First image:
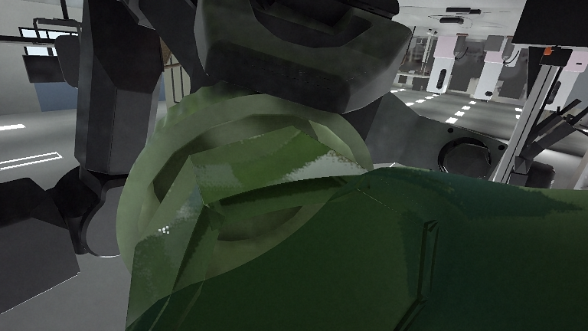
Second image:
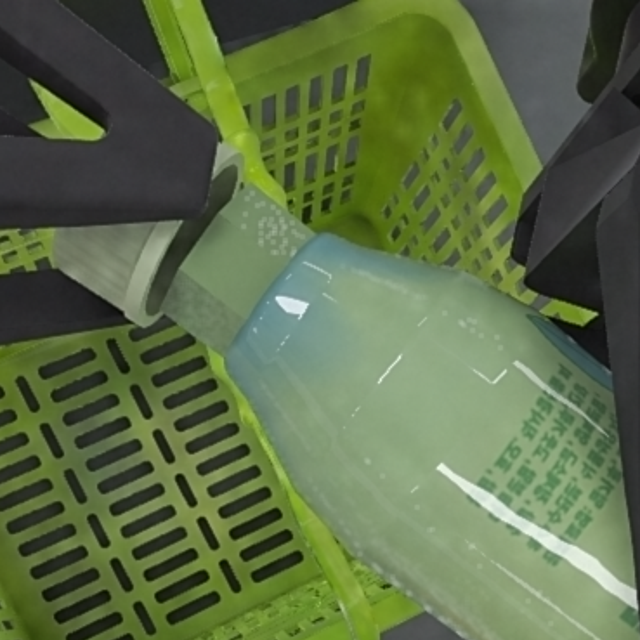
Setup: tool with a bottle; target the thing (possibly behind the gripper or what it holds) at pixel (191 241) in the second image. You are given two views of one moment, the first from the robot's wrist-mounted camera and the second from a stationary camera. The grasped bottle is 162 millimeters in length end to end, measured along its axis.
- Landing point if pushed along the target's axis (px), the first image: [261, 223]
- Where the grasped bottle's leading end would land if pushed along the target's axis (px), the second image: [193, 238]
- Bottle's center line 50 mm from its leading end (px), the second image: [450, 440]
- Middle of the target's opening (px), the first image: [265, 222]
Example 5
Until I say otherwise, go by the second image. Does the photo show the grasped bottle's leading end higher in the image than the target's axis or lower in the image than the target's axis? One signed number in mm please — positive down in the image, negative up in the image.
-0.5
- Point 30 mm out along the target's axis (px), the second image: [350, 347]
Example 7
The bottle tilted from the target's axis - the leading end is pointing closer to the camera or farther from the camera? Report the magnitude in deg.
Closer, 1 degree
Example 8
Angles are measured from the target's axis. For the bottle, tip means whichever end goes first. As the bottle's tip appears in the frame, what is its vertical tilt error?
Tip tilted up
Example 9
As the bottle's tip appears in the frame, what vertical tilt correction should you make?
Tip tilted down
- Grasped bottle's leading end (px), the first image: [267, 237]
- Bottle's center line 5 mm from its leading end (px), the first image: [283, 265]
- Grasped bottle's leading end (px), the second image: [208, 248]
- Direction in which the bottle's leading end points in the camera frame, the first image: [-0.42, -0.36, 0.83]
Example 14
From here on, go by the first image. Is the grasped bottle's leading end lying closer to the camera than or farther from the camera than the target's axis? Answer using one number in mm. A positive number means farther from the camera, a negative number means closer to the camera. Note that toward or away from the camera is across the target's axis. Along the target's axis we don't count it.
-0.1
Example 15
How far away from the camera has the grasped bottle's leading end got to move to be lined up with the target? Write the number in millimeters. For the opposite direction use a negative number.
0.1
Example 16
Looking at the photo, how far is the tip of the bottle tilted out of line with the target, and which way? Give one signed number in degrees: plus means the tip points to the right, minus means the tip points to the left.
-5°
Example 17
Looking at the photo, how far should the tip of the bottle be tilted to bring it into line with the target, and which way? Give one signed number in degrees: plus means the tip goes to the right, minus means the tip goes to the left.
5°
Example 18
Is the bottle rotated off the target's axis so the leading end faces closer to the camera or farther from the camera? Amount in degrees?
0 degrees
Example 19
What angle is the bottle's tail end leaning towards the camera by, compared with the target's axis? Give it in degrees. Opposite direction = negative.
0
